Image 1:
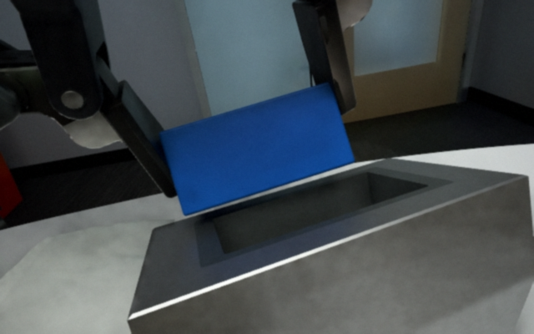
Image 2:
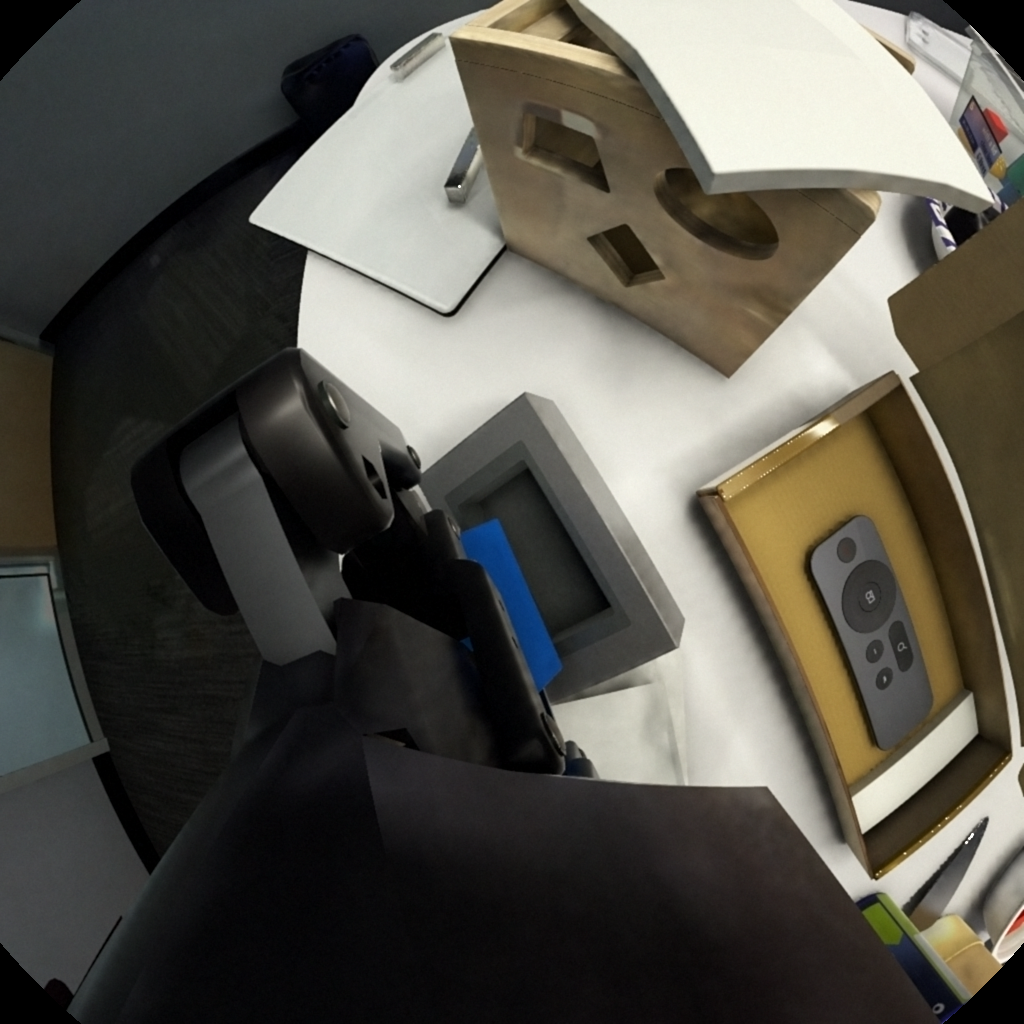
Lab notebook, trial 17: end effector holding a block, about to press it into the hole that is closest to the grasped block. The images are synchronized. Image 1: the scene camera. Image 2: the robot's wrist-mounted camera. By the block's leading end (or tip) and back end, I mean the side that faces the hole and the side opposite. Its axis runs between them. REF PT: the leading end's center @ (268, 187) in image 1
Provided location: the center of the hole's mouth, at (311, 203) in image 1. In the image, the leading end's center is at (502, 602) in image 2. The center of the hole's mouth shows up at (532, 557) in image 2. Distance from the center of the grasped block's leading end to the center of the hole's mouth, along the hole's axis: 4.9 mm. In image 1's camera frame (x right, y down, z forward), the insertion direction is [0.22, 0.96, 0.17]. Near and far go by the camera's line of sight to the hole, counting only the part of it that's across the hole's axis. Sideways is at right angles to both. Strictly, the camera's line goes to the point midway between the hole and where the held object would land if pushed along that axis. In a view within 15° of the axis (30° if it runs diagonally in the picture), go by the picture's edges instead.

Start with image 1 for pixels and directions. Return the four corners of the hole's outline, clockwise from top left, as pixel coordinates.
(211, 219), (366, 171), (430, 185), (224, 254)
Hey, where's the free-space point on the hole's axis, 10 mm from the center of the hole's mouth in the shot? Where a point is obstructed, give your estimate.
(305, 174)
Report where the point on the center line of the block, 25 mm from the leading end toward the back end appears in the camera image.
(248, 123)
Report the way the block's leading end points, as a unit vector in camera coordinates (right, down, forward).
[0.30, 0.95, 0.00]
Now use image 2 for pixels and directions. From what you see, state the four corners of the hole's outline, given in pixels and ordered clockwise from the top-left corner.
(456, 506), (523, 458), (615, 613), (540, 650)
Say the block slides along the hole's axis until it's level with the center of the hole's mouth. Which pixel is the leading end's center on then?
(507, 599)
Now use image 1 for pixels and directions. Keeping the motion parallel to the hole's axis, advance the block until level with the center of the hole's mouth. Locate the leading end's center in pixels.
(271, 199)
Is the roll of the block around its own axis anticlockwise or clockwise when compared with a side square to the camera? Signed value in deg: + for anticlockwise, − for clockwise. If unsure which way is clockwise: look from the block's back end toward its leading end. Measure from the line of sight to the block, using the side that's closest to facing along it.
3
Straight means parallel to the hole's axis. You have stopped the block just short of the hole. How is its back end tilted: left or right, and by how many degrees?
Left, 5°
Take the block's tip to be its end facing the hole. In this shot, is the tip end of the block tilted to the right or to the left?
It's tilted to the right.
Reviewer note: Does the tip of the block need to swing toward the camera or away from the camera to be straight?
The tip needs to swing 10° away from the camera.
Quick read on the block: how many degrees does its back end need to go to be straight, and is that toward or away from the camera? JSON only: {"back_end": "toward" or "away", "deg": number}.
{"back_end": "toward", "deg": 10}
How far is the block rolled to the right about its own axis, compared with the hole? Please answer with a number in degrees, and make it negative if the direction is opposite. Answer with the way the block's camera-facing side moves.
-10
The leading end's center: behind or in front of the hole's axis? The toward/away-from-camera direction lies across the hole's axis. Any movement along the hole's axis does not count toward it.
behind
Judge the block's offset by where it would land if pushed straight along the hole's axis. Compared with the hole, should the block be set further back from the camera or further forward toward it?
Further forward
